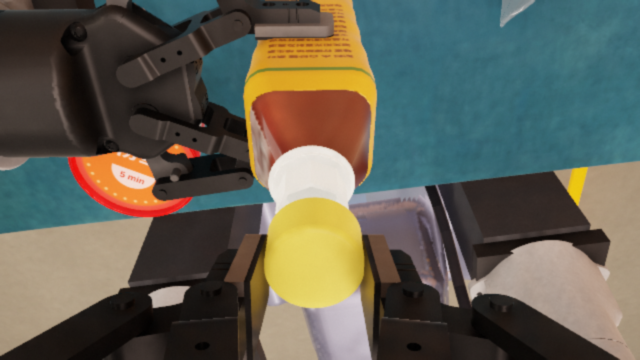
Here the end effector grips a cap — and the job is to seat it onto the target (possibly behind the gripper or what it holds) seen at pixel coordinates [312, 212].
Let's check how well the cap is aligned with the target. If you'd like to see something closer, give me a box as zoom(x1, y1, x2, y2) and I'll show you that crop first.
zoom(240, 150, 410, 320)
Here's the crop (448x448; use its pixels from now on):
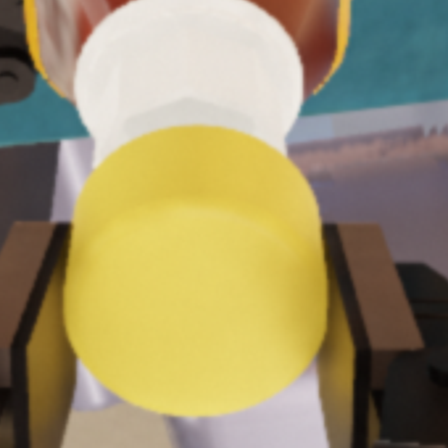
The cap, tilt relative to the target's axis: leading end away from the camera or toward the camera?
Away
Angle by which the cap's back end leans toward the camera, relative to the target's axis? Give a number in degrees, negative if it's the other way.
+9
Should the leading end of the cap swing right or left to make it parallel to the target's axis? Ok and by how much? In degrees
0 degrees
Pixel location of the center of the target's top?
(190, 164)
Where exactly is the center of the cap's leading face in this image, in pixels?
(196, 232)
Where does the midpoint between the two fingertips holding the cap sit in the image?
(197, 319)
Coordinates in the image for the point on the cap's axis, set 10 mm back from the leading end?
(196, 279)
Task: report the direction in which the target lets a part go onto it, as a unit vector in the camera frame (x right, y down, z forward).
[-0.02, -0.58, 0.81]
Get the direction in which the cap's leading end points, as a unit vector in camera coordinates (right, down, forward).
[-0.01, -0.44, 0.90]
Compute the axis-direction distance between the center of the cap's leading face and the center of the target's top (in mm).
13
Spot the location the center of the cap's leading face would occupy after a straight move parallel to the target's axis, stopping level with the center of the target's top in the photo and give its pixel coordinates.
(195, 164)
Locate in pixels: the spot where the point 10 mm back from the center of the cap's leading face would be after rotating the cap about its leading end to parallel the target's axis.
(196, 290)
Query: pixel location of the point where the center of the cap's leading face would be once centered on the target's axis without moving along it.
(190, 232)
